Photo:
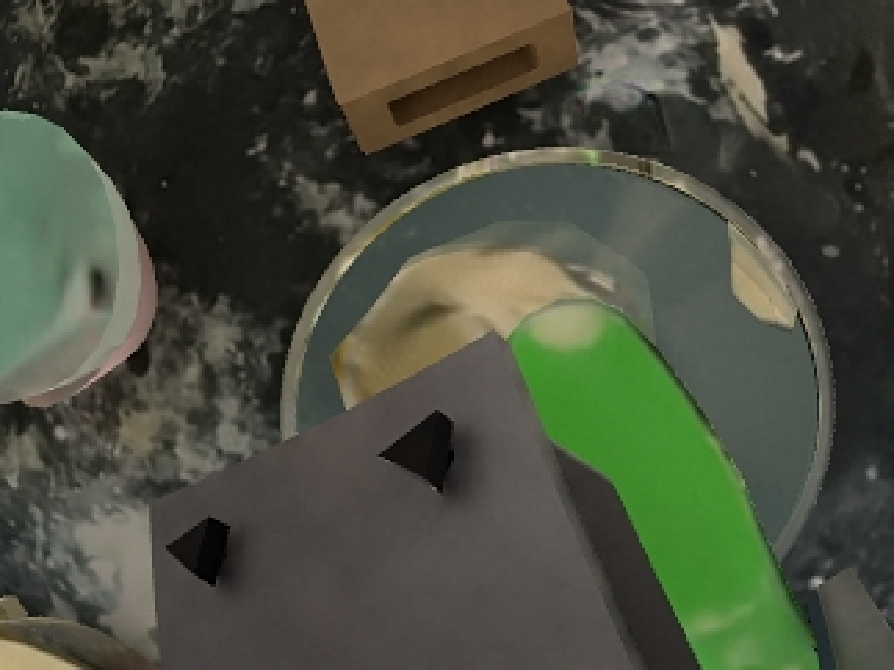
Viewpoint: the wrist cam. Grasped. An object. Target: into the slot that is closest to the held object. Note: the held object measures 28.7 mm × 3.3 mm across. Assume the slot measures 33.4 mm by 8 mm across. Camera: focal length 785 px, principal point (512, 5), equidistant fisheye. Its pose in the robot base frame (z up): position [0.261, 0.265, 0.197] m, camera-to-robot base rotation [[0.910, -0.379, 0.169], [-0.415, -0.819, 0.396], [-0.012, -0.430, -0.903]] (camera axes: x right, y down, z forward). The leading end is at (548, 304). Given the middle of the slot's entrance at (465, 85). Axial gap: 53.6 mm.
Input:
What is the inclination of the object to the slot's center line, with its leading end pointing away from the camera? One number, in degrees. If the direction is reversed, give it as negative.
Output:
-9

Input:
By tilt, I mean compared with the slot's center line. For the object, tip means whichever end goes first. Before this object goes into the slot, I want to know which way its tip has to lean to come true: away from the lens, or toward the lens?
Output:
Away from the lens

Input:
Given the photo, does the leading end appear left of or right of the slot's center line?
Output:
left

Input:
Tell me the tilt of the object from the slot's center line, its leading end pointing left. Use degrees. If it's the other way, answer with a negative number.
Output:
1

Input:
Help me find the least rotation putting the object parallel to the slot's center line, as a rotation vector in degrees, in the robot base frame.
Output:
[-9, -1, -1]

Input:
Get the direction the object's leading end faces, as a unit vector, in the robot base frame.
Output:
[-0.03, 0.97, -0.26]

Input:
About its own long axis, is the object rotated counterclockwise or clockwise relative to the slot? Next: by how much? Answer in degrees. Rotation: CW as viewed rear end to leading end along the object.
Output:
clockwise, 15°

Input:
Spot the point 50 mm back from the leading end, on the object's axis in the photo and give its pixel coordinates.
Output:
(695, 566)

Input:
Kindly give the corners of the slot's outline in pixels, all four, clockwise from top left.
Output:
(385, 103), (534, 41), (540, 67), (396, 127)

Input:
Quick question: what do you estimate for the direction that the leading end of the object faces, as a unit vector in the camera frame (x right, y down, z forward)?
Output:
[-0.42, -0.67, 0.61]

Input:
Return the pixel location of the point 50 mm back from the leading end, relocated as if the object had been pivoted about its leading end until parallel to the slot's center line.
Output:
(689, 569)

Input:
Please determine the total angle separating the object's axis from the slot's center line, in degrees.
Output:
9°
